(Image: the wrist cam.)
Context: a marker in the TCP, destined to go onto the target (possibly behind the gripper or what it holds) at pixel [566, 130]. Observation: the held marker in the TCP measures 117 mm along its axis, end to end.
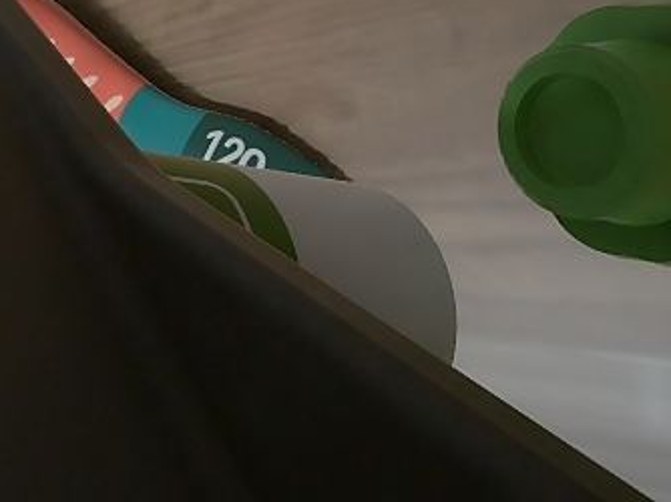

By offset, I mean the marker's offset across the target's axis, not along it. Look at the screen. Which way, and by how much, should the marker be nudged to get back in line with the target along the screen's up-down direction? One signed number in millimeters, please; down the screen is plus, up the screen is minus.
-10.4 mm
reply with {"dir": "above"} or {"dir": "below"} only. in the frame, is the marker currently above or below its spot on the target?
{"dir": "below"}
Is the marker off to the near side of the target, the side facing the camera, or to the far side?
far
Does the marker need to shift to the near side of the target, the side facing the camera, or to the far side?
near
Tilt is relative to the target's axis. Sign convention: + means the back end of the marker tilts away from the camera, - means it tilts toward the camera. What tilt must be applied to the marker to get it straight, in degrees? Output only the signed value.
+4
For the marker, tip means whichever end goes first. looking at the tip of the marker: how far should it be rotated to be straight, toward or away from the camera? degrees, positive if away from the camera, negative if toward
-4°
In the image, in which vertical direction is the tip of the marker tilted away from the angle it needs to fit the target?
Down
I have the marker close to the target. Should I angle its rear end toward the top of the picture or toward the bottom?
Bottom
